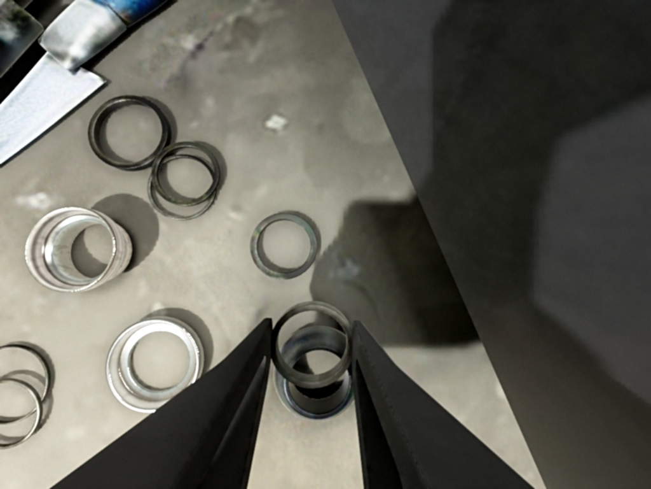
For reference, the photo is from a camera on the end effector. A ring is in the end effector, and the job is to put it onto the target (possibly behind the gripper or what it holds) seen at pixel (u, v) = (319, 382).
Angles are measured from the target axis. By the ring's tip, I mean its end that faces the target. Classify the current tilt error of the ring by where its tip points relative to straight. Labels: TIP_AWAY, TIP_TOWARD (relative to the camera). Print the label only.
TIP_TOWARD
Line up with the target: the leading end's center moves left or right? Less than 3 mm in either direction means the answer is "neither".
neither
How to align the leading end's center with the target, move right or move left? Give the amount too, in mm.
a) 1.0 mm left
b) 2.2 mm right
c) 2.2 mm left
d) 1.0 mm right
b
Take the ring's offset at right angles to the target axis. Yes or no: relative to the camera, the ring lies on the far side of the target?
No
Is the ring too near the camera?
Yes
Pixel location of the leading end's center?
[312, 340]
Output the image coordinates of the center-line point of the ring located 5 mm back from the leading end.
[312, 345]
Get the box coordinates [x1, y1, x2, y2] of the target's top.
[281, 343, 355, 421]
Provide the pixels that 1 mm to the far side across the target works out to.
2.1
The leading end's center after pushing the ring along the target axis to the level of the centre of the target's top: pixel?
[312, 330]
